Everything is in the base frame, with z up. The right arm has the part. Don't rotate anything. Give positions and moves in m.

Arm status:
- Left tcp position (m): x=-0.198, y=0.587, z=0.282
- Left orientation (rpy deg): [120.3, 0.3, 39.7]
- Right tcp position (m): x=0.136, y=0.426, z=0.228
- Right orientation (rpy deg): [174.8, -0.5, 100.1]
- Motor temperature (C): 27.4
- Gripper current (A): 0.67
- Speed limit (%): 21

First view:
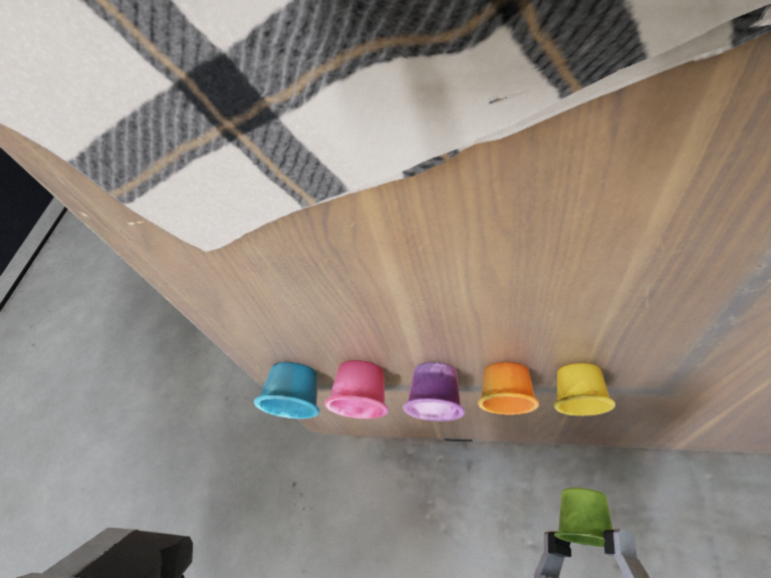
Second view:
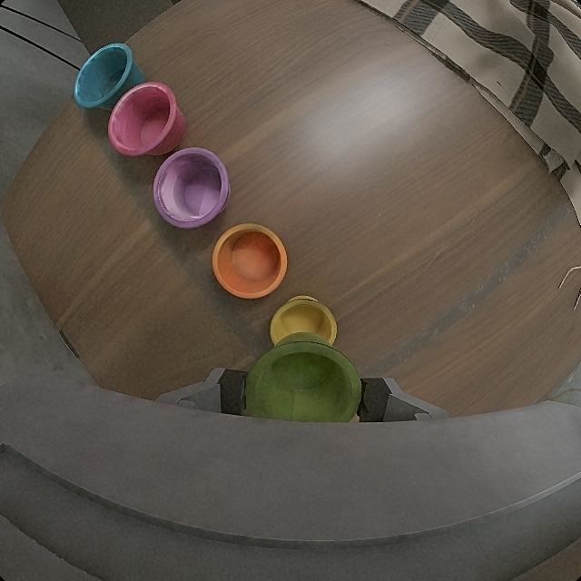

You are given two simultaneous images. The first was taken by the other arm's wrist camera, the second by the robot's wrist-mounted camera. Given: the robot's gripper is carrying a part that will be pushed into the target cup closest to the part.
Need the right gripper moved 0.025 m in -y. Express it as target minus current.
x=0.000, y=-0.025, z=0.000
